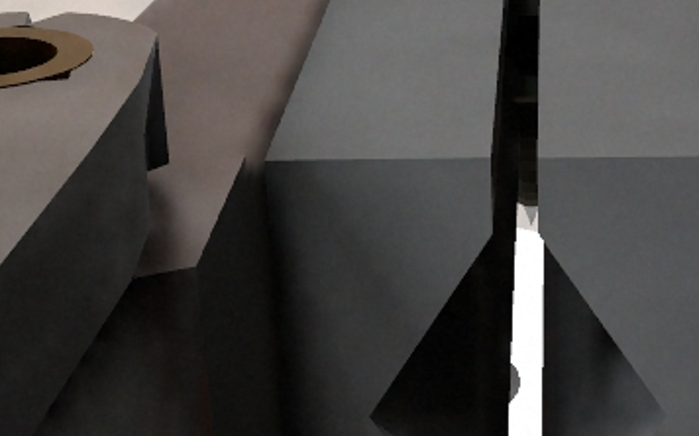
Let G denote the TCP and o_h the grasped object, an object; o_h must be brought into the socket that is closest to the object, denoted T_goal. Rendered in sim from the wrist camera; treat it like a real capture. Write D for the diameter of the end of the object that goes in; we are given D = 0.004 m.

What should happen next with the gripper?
Tilt the object's upper end 3° away from the viewer, pivoting on its leading end. Move the object 4 mm to the left. Then guide it straight in.

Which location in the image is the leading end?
(531, 226)

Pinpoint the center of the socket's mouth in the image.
(492, 381)

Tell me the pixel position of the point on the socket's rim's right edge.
(520, 380)

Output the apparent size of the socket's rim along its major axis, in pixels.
57 px

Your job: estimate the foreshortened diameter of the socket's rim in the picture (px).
51 px

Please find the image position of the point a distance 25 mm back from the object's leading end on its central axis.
(528, 61)

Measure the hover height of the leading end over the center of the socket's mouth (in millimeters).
30 mm

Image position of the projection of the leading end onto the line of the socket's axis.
(480, 231)

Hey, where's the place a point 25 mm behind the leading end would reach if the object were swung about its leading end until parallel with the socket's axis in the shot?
(528, 41)

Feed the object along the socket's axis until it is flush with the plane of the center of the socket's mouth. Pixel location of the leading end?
(534, 377)
